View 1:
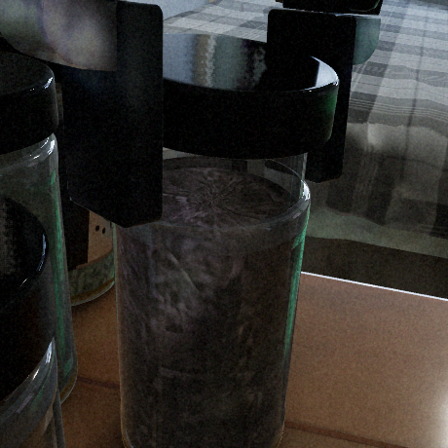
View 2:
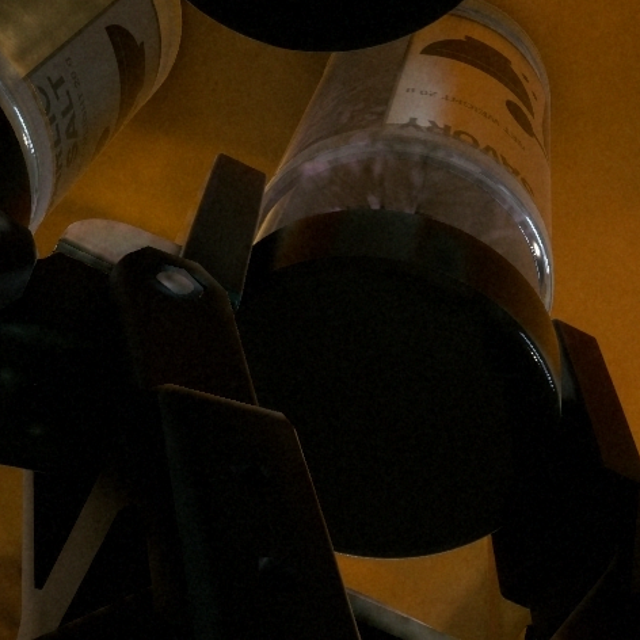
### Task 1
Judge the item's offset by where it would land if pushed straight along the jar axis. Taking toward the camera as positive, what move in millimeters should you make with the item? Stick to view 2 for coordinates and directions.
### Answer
1.9 mm

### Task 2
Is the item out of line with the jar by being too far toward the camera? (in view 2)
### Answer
No

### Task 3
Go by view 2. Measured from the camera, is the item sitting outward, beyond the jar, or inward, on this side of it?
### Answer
Outward

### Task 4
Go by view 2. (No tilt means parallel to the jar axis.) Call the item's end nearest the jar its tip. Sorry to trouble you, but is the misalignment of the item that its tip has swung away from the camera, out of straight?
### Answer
No

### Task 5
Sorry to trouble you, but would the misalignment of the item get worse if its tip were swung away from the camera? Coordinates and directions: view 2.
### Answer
No

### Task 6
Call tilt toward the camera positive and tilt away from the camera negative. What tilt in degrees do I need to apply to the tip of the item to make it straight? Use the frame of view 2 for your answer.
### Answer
-2°
